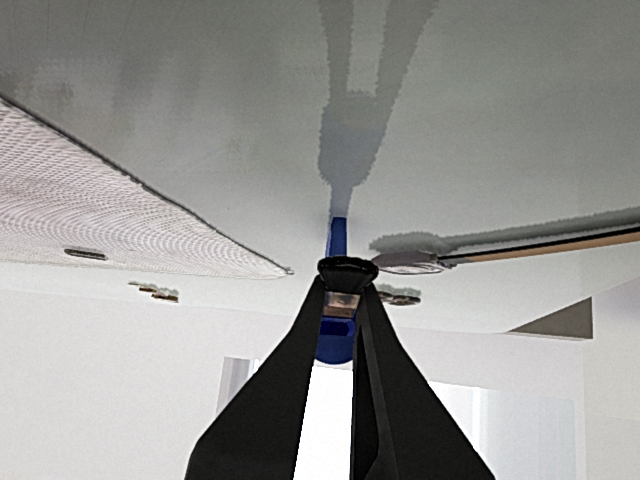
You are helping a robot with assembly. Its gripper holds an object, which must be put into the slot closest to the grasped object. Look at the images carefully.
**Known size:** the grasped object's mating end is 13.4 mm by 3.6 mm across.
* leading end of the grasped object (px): (337, 313)
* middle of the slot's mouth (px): (334, 326)
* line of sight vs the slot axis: 5°
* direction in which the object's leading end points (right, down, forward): [-0.06, 0.53, 0.85]
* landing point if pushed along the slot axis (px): (337, 314)
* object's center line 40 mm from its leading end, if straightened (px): (349, 304)
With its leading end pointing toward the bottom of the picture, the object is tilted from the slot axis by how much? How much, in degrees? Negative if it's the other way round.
19
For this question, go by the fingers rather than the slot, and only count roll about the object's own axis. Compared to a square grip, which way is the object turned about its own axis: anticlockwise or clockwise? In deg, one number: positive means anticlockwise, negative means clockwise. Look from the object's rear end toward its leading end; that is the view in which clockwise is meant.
0
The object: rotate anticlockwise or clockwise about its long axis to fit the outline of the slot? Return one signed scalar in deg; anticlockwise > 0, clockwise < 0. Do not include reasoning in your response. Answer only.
3
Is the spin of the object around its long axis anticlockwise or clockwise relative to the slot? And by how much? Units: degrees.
clockwise, 3°
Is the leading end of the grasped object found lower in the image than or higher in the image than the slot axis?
higher
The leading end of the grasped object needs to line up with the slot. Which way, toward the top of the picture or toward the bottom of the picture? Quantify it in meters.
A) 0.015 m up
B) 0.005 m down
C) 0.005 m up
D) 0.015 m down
B
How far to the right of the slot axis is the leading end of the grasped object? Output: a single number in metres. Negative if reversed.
0.001
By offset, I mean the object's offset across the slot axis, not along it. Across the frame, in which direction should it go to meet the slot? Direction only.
left
